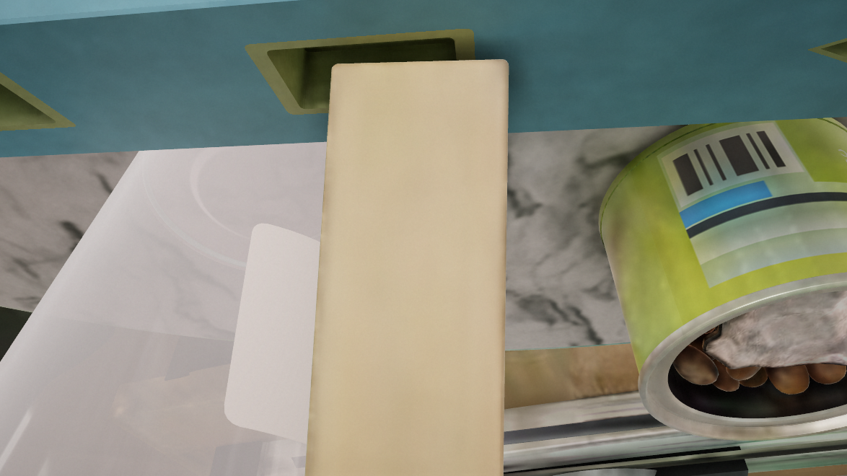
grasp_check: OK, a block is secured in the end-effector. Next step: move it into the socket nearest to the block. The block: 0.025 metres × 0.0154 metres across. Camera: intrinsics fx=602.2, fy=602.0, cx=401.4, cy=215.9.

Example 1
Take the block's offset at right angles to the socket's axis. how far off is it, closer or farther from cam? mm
closer, 2.5 mm
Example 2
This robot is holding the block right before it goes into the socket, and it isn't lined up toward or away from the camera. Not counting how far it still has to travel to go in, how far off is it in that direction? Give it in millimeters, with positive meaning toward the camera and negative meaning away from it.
+2.5 mm
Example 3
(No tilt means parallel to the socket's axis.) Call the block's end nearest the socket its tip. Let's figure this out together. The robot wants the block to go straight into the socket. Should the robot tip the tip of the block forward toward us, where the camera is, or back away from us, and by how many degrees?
Back away from us, 8 degrees.
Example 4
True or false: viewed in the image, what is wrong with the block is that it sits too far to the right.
True
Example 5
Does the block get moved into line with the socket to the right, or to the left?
left
